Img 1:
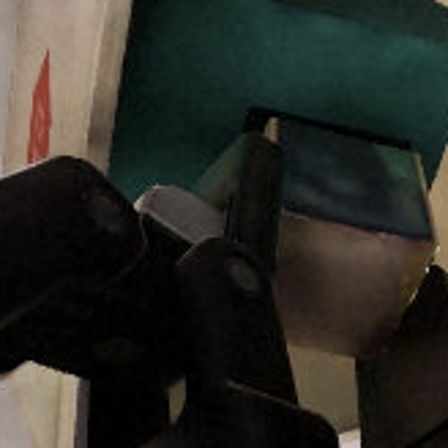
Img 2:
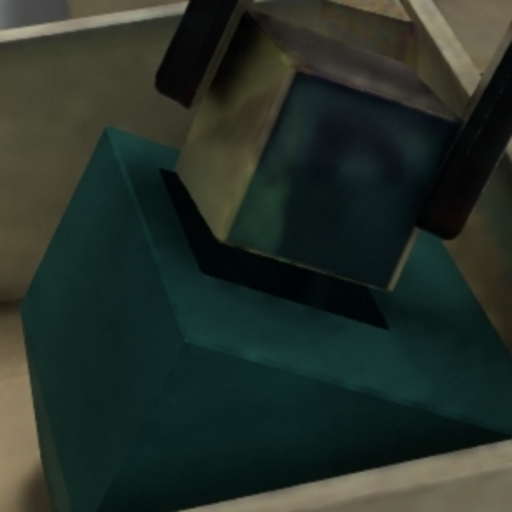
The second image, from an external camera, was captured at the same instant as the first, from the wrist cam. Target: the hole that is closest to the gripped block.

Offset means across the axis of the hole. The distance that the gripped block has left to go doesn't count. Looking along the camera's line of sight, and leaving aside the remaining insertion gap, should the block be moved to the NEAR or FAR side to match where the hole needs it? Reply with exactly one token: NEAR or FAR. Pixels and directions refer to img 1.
FAR

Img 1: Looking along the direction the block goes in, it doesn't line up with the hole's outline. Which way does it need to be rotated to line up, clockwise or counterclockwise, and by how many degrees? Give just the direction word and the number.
counterclockwise 2

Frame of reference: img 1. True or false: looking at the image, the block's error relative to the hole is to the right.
True

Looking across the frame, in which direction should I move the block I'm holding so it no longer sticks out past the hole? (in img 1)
To the left.

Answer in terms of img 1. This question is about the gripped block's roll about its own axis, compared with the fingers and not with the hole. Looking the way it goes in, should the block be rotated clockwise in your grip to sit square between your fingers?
Yes

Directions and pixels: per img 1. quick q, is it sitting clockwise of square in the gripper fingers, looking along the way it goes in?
no

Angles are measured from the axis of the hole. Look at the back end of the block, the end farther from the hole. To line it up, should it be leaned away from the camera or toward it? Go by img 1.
Toward it

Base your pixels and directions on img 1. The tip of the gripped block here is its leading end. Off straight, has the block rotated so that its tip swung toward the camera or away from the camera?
Toward the camera

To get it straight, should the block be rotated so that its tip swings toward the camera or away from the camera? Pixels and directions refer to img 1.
Away from the camera
